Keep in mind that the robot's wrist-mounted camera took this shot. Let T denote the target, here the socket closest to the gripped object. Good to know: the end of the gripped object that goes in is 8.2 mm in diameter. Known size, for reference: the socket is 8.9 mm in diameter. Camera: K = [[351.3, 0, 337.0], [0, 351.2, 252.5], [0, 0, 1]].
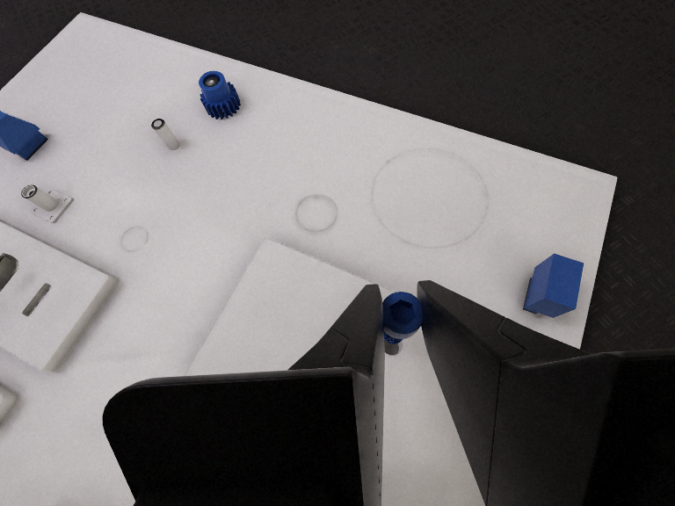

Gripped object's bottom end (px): (393, 332)
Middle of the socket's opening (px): (391, 344)
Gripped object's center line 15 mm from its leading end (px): (397, 322)
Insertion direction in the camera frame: [0.06, 0.37, 0.93]
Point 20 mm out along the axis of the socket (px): (396, 337)
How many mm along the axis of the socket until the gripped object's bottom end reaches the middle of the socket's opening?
Unclear when looking along the axis: probably 19 to 36 mm. A side view would settle it.
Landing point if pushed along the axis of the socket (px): (388, 341)
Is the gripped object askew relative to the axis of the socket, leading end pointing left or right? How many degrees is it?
0.7° left
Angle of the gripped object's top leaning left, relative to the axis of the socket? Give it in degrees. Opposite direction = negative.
-0.7
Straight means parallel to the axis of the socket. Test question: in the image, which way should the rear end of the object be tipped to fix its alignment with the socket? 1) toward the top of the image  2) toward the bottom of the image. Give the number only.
2
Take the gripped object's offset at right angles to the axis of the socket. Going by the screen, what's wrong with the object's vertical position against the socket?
It's high
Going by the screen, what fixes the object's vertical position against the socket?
Bring it lower
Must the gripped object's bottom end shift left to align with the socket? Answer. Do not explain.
No
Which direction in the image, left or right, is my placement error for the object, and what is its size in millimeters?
Left, 1.5 mm
